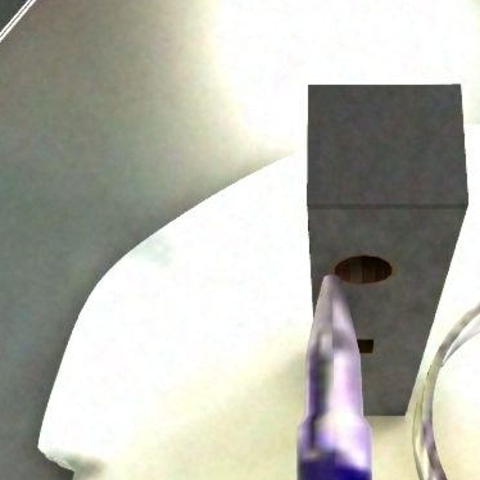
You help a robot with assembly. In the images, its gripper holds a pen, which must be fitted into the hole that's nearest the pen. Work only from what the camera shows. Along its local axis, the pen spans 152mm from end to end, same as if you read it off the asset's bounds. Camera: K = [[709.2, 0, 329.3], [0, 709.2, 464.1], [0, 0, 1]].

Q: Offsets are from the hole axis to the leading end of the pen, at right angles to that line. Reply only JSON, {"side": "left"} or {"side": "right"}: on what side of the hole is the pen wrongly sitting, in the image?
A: {"side": "left"}
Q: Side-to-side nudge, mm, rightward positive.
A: 5.4 mm
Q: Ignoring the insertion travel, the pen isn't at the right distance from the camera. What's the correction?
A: Move it farther from the camera.
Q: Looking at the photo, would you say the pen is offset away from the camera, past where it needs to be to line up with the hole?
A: No
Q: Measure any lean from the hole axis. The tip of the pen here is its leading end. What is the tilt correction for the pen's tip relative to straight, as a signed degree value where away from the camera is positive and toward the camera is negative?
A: +5.5°
